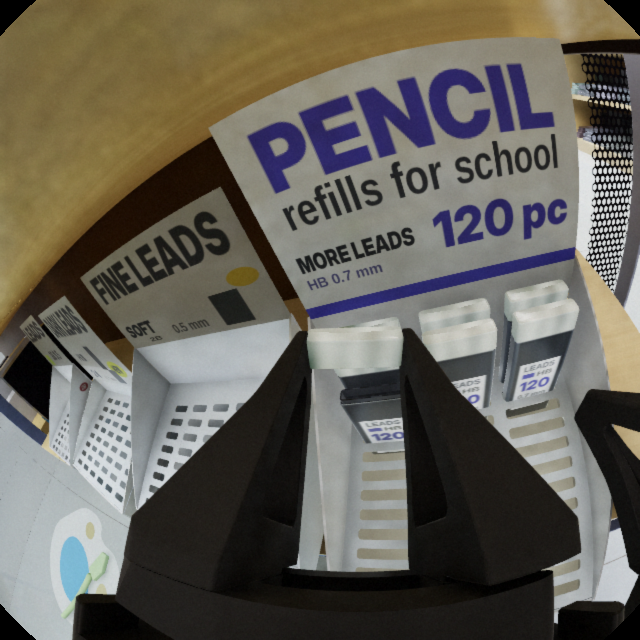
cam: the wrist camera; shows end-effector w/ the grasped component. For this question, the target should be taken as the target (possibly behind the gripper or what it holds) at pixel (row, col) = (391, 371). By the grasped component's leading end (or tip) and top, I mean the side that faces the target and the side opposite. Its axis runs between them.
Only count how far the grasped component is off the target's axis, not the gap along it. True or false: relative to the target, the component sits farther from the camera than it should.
False
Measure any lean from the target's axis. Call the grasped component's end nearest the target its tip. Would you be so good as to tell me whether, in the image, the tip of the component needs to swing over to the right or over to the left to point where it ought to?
It needs to swing 18° over to the right.
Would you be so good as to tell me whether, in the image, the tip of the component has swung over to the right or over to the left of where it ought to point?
It has swung 18° over to the left.
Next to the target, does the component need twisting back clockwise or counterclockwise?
clockwise
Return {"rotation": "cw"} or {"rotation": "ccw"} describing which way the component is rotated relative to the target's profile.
{"rotation": "ccw"}
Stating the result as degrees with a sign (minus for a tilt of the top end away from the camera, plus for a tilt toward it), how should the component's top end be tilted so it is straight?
+6°
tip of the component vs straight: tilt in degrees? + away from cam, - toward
-6°
